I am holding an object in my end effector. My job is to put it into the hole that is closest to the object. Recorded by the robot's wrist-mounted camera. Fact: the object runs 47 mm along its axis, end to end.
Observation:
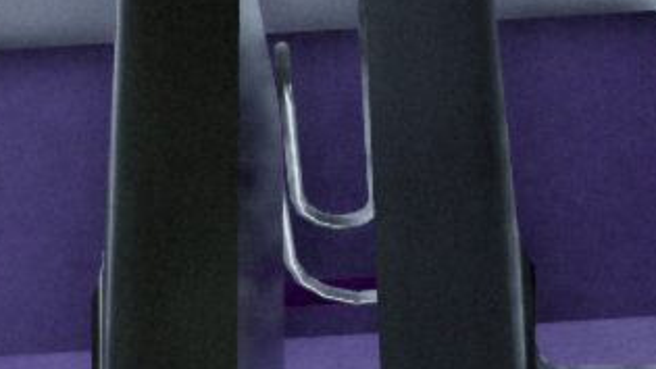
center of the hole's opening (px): (326, 292)
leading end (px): (356, 302)
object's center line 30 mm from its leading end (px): (326, 21)
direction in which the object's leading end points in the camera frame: [0.04, 0.73, 0.68]
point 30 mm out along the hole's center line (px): (293, 90)
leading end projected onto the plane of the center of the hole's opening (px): (356, 307)
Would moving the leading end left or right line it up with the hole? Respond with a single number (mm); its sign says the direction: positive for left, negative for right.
2
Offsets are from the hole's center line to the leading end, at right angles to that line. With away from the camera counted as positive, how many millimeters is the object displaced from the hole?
-2 mm
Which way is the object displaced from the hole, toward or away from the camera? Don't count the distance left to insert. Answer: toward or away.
toward
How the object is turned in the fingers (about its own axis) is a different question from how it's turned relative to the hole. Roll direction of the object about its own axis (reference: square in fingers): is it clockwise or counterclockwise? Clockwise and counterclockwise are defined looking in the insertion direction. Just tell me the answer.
clockwise
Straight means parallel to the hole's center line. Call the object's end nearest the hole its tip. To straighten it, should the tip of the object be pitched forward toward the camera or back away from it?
The tip should be pitched back away from the camera.
